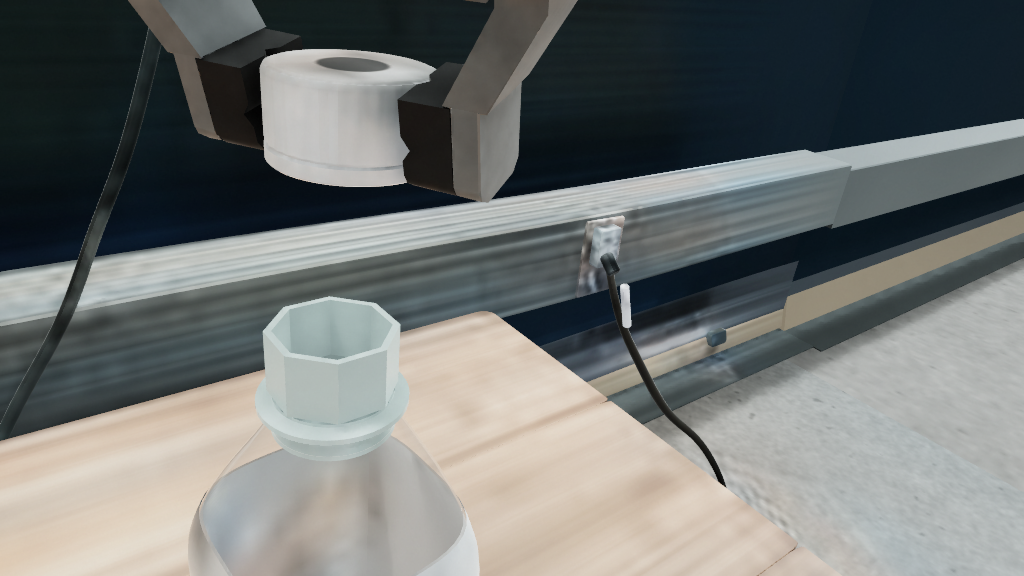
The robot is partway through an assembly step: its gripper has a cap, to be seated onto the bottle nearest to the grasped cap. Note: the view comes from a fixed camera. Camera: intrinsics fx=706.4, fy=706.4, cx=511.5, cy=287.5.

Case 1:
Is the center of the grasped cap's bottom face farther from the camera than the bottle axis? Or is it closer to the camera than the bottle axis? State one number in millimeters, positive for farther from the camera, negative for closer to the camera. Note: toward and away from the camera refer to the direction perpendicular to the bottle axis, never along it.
8
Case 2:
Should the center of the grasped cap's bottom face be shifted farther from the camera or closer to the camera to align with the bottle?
closer
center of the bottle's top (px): [333, 327]
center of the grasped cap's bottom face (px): [353, 159]
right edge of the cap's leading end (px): [436, 162]
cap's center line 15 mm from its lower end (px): [353, 78]
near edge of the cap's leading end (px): [354, 187]
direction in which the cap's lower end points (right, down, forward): [-0.10, 0.89, 0.45]
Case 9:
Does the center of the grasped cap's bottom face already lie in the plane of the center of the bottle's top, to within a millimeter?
no
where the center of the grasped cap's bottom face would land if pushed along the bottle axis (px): [353, 307]
